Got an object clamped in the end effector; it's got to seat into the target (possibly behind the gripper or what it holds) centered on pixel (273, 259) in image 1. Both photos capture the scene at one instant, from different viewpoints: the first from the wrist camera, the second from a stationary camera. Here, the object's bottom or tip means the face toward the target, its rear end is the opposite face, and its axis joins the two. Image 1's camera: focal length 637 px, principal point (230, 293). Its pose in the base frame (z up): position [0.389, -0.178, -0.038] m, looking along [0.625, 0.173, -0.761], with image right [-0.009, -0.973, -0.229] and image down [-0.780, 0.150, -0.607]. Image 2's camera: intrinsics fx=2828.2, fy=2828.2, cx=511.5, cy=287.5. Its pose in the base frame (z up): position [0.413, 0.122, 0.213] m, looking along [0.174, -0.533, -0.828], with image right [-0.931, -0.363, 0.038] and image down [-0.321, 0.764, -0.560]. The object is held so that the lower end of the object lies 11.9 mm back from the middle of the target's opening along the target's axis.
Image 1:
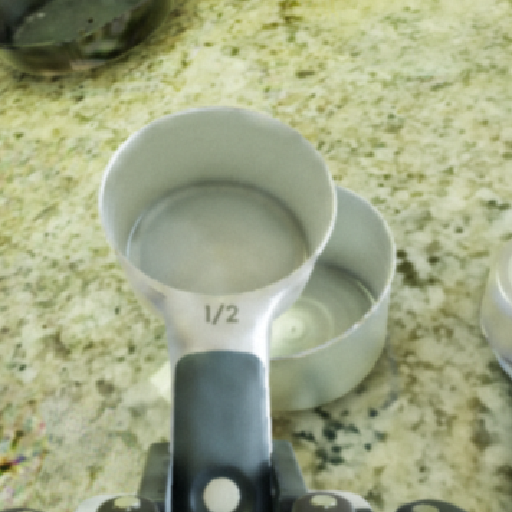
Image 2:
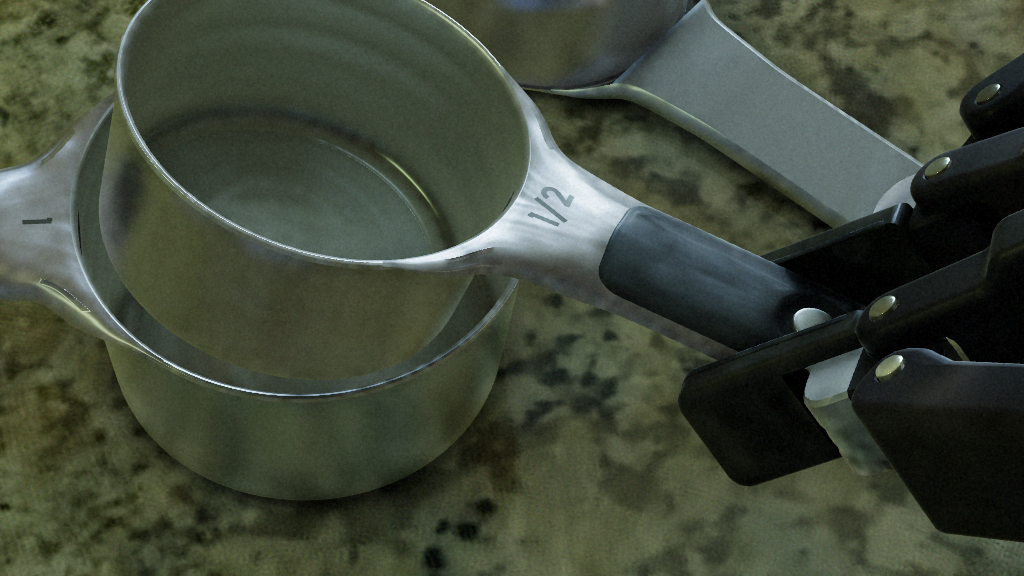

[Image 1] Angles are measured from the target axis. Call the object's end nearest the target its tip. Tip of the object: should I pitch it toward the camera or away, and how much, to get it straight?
Toward, 13°

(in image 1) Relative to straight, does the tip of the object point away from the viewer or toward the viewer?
away

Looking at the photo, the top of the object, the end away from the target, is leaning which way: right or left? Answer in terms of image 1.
right

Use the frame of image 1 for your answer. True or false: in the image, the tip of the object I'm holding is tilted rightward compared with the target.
False

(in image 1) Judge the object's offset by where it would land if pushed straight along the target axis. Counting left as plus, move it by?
-18.4 mm

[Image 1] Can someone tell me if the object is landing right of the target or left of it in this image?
It's landing left of it.

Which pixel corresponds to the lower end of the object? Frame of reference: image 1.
(217, 254)

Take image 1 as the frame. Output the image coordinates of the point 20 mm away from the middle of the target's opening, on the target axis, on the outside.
(262, 221)

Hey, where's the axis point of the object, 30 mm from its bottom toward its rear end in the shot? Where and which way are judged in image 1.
(217, 203)

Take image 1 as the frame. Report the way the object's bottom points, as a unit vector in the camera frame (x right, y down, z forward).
[-0.02, 0.48, 0.88]

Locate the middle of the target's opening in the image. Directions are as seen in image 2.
(303, 199)

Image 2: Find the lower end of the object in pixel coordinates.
(280, 243)

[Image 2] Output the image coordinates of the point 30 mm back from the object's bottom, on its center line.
(322, 124)

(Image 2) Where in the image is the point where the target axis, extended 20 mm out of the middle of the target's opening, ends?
(300, 133)

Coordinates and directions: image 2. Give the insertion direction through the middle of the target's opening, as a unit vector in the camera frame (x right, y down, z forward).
[-0.04, 0.56, 0.83]

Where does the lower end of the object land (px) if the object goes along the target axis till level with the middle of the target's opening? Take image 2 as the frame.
(282, 280)

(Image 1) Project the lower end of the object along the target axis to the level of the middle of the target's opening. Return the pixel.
(225, 275)
